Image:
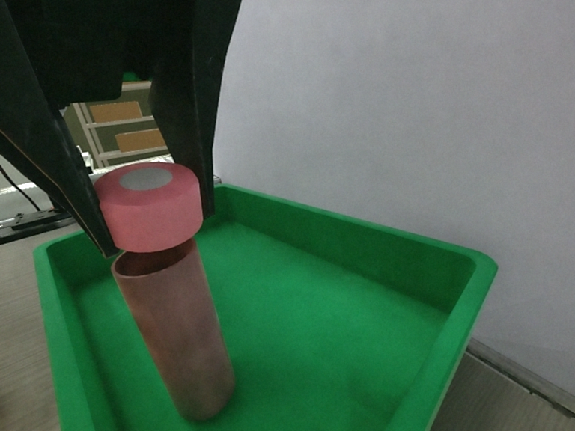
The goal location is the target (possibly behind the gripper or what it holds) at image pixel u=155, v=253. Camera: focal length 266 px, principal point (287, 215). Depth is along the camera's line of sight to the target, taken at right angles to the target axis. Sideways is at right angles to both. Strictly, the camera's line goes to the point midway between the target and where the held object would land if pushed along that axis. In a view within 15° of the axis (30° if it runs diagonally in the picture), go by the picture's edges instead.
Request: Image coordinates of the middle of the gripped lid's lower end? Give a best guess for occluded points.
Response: (157, 222)
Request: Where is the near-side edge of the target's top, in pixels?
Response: (161, 272)
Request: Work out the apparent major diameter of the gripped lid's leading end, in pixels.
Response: 97 px
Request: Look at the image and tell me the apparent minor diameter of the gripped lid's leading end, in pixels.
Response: 51 px
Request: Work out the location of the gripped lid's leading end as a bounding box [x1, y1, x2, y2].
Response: [106, 199, 202, 252]
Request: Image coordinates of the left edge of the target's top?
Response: (110, 268)
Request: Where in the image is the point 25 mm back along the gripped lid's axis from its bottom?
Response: (146, 178)
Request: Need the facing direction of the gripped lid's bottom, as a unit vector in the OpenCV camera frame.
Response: [-0.09, 0.81, 0.57]
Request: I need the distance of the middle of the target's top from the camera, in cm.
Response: 15.6 cm
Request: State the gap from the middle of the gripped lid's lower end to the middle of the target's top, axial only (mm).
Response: 16 mm
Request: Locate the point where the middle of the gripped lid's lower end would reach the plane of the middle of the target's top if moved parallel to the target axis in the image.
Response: (166, 249)
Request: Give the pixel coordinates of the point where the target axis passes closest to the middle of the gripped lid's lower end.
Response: (145, 226)
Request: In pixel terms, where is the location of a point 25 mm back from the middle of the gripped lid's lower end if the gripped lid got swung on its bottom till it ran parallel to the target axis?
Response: (140, 174)
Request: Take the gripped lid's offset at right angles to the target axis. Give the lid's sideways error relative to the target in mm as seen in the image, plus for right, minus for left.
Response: +5 mm
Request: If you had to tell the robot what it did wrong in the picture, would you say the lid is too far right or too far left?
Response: I'd say it's too far right.
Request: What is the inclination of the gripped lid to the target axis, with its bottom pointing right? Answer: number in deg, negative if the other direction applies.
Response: -4
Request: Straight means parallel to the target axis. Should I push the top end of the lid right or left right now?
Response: Left
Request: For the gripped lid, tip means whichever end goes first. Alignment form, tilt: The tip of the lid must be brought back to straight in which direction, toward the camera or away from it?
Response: The tip must be brought back 15° toward the camera.
